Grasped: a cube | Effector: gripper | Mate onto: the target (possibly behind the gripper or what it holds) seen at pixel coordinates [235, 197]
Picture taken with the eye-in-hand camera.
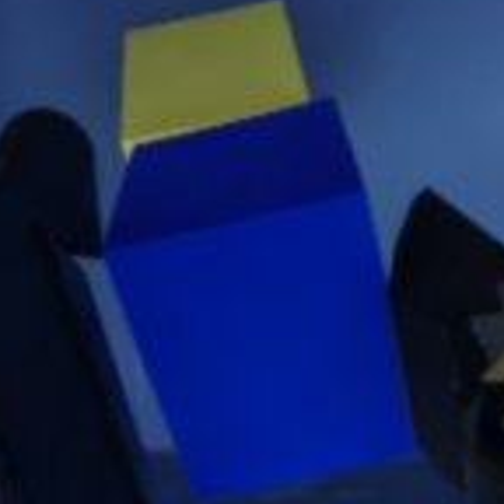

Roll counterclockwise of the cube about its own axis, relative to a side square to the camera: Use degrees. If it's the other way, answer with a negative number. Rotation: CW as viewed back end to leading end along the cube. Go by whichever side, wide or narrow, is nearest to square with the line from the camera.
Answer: +10
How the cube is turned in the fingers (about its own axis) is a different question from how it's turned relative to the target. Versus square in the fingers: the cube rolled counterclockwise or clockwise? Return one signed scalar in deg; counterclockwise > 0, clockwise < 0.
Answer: +1
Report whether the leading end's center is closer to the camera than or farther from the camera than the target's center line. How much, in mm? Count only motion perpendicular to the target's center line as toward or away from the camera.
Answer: Closer, 2 mm
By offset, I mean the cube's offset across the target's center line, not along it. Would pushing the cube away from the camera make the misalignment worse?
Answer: No
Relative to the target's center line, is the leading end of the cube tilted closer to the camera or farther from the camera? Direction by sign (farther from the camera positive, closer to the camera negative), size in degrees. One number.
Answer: +16
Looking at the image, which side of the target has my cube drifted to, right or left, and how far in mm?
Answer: Right, 3 mm
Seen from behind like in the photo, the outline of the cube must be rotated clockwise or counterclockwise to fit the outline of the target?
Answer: clockwise
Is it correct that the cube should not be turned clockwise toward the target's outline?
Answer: No
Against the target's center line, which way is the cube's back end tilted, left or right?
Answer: Left
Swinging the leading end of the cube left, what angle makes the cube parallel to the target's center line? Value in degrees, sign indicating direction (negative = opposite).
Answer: +2
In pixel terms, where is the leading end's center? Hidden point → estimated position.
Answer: (265, 237)
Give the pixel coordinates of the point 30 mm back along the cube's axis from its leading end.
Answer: (274, 363)
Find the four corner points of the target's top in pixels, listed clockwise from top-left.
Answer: (120, 141), (311, 101), (339, 243), (169, 277)
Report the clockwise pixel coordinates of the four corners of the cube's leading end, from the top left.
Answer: (133, 144), (333, 95), (385, 318), (204, 359)
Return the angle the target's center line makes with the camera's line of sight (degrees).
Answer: 41°
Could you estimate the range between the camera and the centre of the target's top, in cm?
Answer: 13.2 cm
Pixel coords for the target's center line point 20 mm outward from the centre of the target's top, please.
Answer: (246, 293)
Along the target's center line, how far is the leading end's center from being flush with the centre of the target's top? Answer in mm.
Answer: 12 mm
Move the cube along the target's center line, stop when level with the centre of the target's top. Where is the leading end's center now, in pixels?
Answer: (257, 181)
